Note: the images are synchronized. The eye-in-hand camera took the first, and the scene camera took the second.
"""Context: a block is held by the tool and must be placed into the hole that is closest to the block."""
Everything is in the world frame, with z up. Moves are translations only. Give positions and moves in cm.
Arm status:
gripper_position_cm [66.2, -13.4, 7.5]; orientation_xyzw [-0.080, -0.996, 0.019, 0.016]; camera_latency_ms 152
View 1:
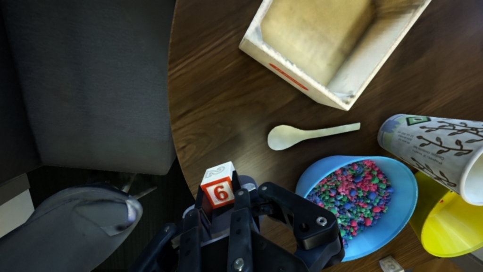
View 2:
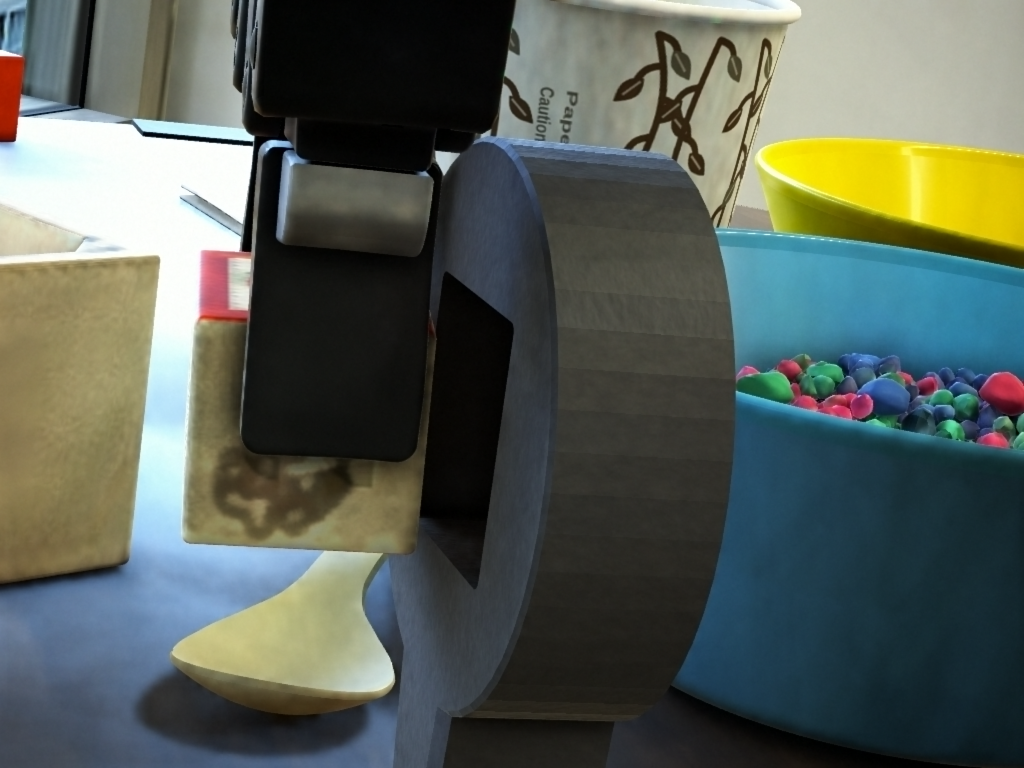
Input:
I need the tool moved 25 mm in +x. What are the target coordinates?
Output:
[68.7, -13.4, 7.5]
